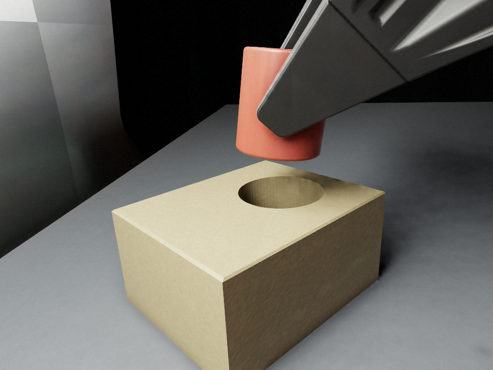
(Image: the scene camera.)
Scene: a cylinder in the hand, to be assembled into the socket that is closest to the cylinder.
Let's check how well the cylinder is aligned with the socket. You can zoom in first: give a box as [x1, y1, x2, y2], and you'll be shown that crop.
[160, 30, 400, 270]
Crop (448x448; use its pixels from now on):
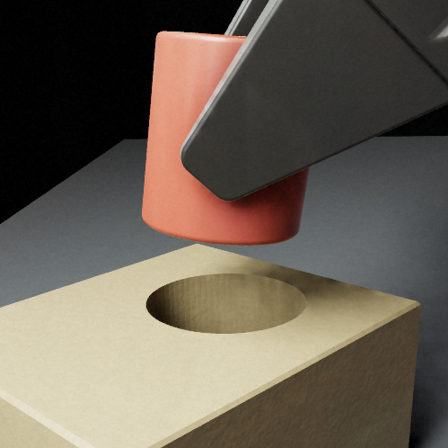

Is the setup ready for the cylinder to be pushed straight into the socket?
No. Swing the cylinder's back end 6.6 degrees left and 2.3 degrees closer to the camera, pivoting on its bottom. Move the cylinder 1 mm right and 3 mm farther from the camera. Then slide it straight in.
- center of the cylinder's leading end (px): [220, 225]
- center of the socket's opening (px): [225, 300]
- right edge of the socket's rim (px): [307, 299]
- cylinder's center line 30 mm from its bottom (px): [237, 51]
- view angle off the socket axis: 68.4 degrees
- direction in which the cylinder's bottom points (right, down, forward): [-0.07, 0.94, 0.32]
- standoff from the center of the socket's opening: 16 mm
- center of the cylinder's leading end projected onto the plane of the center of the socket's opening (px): [221, 306]
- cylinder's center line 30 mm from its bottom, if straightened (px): [217, 51]
